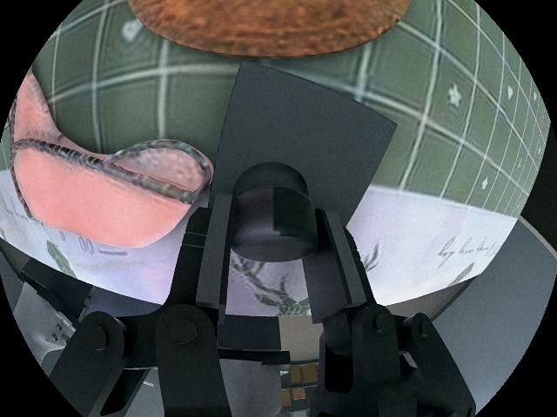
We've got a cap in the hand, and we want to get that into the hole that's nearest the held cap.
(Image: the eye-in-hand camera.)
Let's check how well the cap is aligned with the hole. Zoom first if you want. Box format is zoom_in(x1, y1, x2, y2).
zoom_in(210, 130, 350, 270)
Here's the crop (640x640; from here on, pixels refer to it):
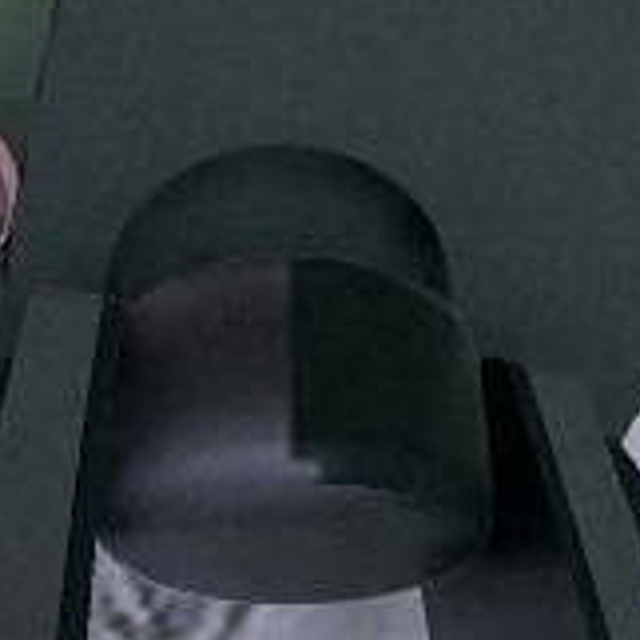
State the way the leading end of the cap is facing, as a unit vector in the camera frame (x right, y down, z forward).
[-0.02, -0.85, 0.52]
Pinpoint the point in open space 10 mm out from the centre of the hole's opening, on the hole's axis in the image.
(283, 374)
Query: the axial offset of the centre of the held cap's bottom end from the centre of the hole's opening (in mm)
7
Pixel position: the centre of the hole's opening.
(278, 312)
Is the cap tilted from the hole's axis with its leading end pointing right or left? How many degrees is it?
4.6° right
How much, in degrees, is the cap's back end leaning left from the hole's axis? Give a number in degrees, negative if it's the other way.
4.6
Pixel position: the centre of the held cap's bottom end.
(291, 354)
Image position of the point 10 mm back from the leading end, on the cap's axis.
(292, 465)
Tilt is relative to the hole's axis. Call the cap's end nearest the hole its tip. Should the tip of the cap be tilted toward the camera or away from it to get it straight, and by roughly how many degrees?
Away from the camera, 26.0°
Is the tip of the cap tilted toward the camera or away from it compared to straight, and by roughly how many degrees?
Toward the camera, 26.0°
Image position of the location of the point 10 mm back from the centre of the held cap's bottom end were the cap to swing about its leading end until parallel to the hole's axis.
(299, 427)
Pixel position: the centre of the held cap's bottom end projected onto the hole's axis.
(281, 351)
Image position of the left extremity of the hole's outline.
(104, 329)
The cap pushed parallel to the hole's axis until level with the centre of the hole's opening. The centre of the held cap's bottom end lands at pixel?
(287, 314)
